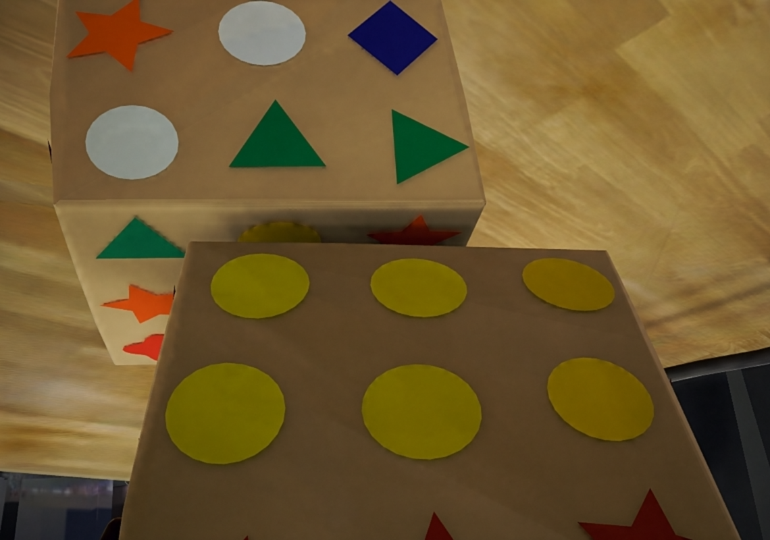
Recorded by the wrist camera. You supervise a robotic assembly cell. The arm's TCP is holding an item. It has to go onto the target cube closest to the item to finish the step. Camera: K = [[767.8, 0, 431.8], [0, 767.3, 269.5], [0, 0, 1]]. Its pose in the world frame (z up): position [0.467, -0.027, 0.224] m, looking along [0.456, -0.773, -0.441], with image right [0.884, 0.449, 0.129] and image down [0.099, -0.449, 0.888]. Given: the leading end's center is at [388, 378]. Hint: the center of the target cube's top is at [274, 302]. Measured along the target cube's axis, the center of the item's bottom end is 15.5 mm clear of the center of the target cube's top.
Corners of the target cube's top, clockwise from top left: [44, 209], [490, 210], [412, 357], [112, 371]
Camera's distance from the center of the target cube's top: 12.7 cm
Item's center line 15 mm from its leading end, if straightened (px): [399, 477]
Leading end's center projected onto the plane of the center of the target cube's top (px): [378, 288]
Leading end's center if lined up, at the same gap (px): [278, 394]
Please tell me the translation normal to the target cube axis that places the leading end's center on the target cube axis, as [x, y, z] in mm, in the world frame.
[-14.7, -8.4, 0.0]
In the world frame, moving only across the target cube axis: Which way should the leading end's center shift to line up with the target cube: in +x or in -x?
-x
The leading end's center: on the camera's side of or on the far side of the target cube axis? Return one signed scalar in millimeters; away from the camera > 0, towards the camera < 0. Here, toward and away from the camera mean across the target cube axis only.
-2.3
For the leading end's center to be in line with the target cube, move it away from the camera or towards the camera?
Away
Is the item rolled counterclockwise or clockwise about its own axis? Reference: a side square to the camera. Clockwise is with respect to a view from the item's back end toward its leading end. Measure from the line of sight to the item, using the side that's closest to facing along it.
Clockwise
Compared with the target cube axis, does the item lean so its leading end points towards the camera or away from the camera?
Away
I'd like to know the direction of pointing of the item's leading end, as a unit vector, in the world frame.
[0.15, -0.33, -0.93]
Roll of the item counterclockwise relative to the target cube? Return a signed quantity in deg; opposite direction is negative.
1.8
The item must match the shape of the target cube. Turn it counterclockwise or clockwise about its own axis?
Clockwise
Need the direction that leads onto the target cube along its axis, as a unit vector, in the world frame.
[0.00, 0.00, -1.00]
